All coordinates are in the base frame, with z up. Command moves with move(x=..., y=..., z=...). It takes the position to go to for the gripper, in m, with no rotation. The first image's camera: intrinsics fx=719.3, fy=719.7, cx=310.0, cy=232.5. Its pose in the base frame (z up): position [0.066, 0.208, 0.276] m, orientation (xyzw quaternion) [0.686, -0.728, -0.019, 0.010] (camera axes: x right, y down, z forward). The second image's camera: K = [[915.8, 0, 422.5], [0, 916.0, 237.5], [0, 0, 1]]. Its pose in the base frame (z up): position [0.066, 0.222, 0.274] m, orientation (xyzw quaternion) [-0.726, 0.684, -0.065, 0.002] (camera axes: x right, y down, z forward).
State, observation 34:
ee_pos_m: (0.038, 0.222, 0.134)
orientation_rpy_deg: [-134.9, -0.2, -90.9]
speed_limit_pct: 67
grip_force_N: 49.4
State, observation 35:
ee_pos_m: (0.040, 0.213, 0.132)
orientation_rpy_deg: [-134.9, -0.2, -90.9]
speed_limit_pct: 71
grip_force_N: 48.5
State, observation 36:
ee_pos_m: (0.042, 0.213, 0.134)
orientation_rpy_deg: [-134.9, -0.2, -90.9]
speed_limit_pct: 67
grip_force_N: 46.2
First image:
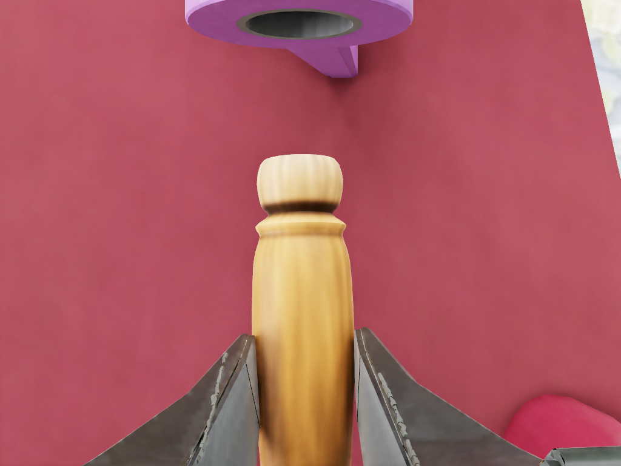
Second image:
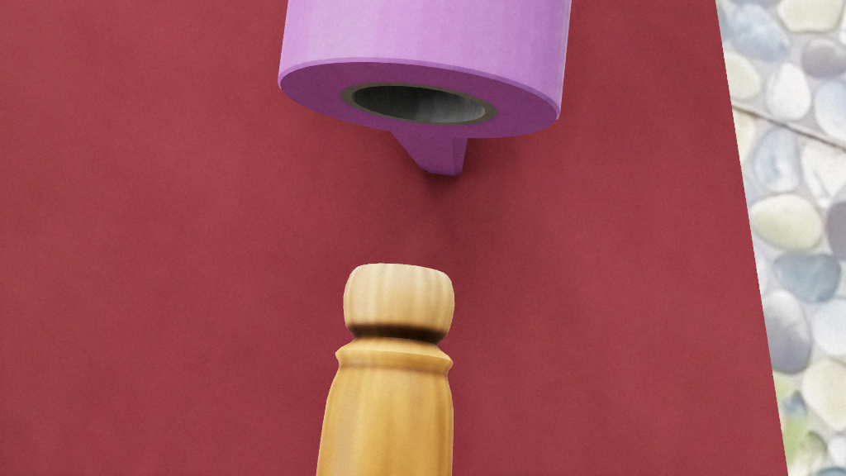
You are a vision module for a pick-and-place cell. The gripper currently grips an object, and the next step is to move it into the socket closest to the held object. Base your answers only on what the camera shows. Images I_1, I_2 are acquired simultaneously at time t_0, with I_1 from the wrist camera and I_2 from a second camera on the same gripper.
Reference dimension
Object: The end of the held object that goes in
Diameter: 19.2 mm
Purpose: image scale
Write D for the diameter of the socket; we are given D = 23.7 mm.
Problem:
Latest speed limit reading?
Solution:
67%

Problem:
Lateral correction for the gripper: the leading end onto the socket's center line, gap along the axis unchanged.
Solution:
move(x=0.042, y=0.213, z=0.128)

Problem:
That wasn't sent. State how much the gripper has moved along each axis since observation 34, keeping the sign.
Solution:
(0.004, -0.009, 0.000)
